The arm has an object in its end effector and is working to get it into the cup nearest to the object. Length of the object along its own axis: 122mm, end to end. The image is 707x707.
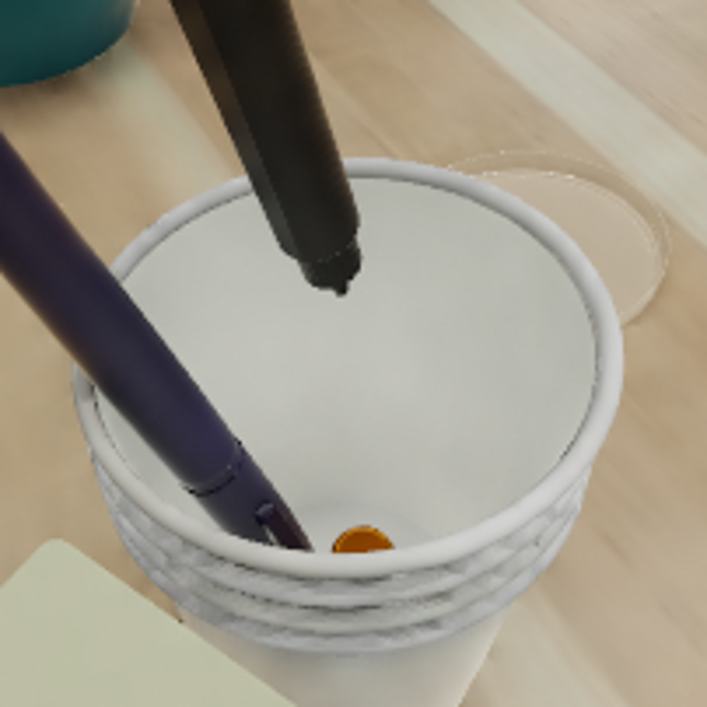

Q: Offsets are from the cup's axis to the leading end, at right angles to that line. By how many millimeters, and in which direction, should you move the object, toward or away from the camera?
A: 3.7 mm toward the camera
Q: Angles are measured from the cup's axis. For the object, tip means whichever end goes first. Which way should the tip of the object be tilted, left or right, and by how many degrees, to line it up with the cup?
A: Left, 12 degrees
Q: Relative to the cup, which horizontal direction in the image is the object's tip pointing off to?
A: Right
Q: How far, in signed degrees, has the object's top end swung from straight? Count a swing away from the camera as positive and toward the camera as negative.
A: -10°
